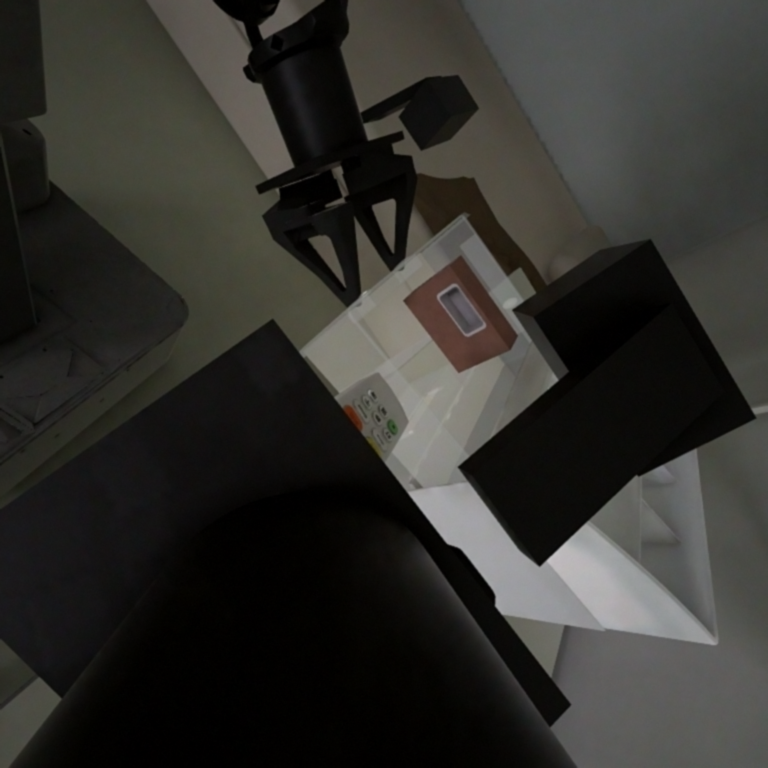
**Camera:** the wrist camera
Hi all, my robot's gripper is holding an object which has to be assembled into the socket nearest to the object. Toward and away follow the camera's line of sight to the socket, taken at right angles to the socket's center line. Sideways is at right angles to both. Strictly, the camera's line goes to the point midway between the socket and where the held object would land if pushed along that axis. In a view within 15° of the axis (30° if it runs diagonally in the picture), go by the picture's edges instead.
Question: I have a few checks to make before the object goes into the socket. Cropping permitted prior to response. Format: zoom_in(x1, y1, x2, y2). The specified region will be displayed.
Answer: zoom_in(280, 250, 510, 480)
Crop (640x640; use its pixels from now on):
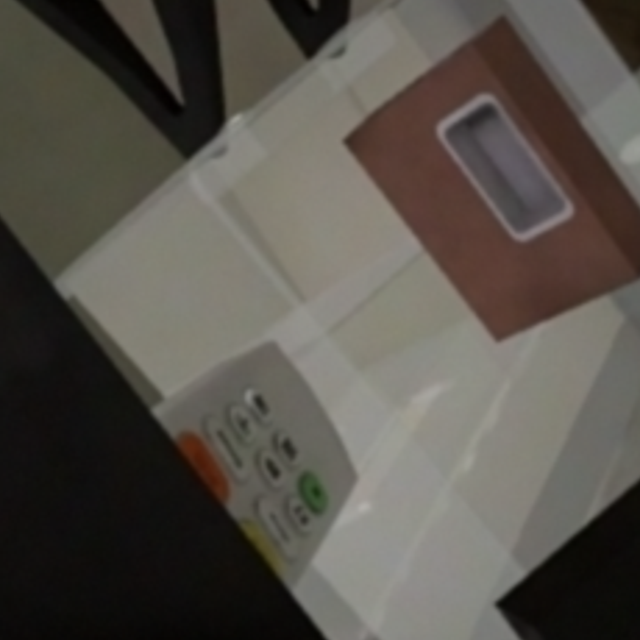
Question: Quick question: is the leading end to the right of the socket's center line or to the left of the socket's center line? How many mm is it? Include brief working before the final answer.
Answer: Leading end at (294, 415), socket at (504, 170)
Gap along the axis ≈ 130.2 mm
Pushed straight in, it lands at (498, 165)
Its miss has a component of 7.5 px left
Scale that way ≈ 3.21 px/mm
Offset = 7.5 / 3.21 = 2.3 mm
Answer: 2.3 mm left
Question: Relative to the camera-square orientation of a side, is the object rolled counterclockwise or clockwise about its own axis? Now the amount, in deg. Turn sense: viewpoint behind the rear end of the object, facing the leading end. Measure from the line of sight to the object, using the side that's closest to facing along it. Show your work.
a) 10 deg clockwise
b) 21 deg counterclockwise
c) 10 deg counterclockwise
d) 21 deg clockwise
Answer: Across its leading end, its midline runs from (263, 365) to (324, 465)
Square to the camera, that would run from (249, 374) to (339, 456)
So it's rolled about 21° clockwise
Answer: d
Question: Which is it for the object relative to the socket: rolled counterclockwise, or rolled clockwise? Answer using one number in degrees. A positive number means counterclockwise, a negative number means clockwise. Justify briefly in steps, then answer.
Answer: Across its leading end, its midline runs from (263, 365) to (324, 465)
Matched to the socket, that would run from (258, 367) to (329, 463)
So it's rolled about 6° clockwise
Answer: -6
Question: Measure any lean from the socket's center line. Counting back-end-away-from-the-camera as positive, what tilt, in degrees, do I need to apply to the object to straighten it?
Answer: 9 degrees
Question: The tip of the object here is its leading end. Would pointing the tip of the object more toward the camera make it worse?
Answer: No
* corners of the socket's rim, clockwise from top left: (440, 132), (490, 98), (569, 208), (517, 236)
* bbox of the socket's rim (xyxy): [440, 98, 569, 236]
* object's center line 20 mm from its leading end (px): (252, 461)
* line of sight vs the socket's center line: 33 deg
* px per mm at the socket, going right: 3.2
